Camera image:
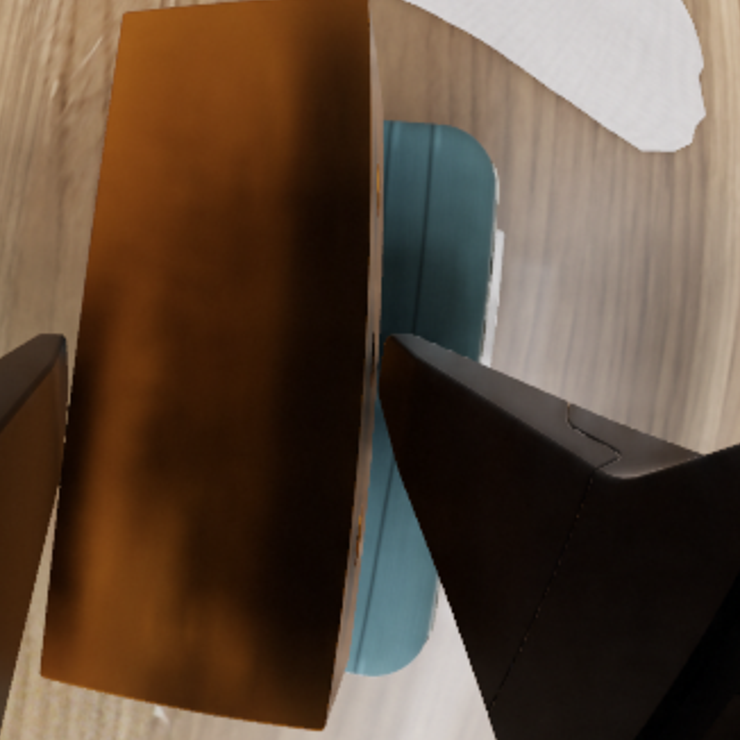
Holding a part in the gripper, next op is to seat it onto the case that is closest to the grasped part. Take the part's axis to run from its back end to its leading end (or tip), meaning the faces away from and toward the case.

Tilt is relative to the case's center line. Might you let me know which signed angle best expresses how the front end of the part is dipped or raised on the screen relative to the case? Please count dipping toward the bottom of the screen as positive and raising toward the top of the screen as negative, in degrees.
+10°

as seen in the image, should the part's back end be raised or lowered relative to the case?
it should be lowered.

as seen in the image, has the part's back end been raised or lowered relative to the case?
it's been raised.

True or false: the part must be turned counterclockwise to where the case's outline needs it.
False

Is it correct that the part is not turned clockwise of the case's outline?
Yes

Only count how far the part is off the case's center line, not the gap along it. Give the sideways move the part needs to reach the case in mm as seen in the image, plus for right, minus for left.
-0.8 mm

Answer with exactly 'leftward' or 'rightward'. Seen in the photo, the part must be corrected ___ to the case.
leftward

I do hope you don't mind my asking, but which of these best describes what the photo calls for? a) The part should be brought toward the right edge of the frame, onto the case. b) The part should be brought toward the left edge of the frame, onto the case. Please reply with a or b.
b

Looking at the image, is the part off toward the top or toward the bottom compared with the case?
It's off toward the top of the image.
